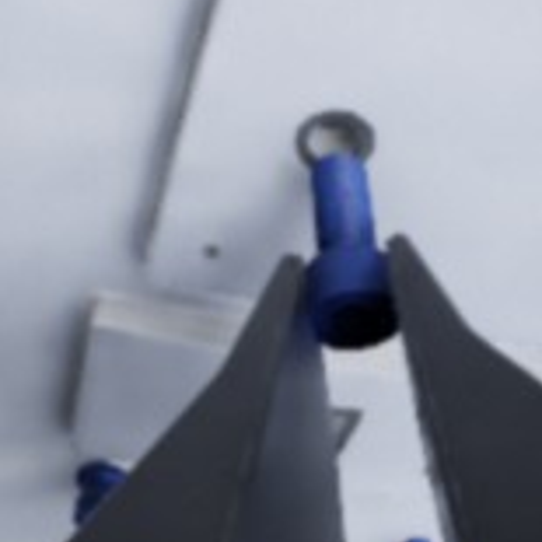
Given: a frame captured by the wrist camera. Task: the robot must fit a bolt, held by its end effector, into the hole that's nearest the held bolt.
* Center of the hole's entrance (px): (335, 142)
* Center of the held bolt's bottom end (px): (338, 173)
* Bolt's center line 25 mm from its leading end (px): (353, 303)
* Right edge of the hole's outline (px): (363, 140)
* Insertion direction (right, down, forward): [-0.10, -0.65, 0.75]
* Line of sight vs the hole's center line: 37°
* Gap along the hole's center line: 8.1 mm
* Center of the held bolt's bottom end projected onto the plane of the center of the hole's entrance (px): (335, 141)
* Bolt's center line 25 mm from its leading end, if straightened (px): (351, 295)
